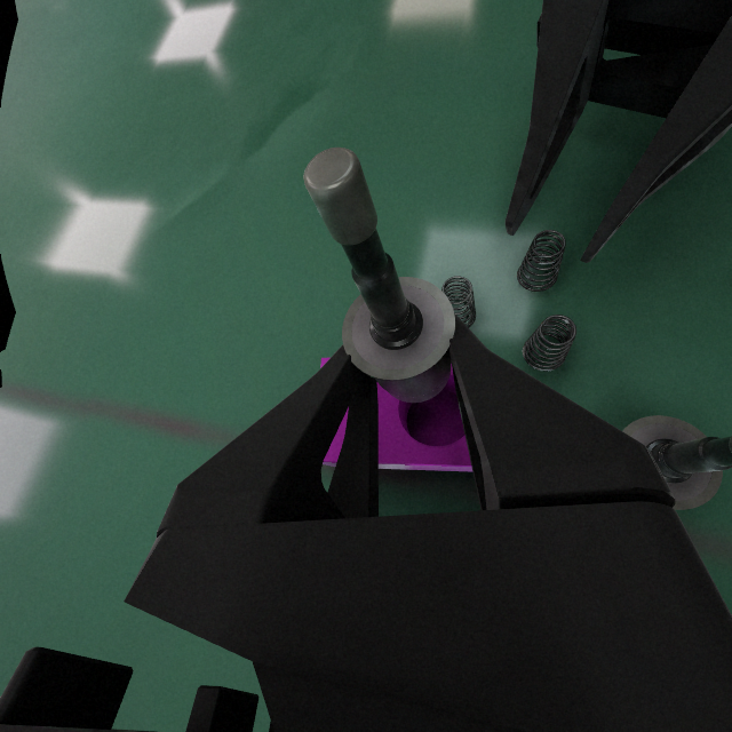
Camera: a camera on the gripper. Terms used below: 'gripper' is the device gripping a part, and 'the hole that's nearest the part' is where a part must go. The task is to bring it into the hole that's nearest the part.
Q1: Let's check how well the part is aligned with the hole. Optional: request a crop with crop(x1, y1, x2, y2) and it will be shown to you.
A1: crop(250, 130, 610, 490)
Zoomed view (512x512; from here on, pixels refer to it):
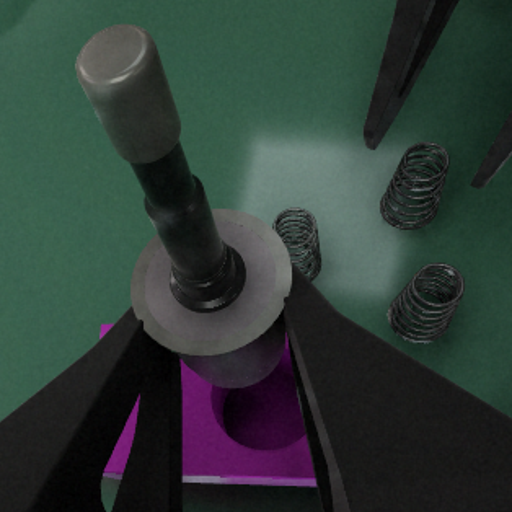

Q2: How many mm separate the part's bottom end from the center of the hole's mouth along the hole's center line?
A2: Unclear from nearly end-on: probably 18 to 34 mm. A side view would settle it.
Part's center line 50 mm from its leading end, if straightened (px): [201, 241]
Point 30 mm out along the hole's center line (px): [257, 367]
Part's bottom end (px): [234, 340]
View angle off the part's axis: 23 degrees

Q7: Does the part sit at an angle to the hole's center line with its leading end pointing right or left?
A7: Right

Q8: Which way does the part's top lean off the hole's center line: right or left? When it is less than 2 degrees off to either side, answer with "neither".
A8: Left
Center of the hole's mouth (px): [264, 395]
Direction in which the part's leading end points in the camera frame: [0.26, 0.36, 0.89]
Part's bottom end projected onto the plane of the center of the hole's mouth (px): [242, 366]

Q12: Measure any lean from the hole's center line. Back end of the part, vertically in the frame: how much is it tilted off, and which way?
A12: 3°, up

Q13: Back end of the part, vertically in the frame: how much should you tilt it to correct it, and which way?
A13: 3°, down

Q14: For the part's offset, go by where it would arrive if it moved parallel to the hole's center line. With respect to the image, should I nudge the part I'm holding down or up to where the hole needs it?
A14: down

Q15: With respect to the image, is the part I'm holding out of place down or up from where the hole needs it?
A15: up
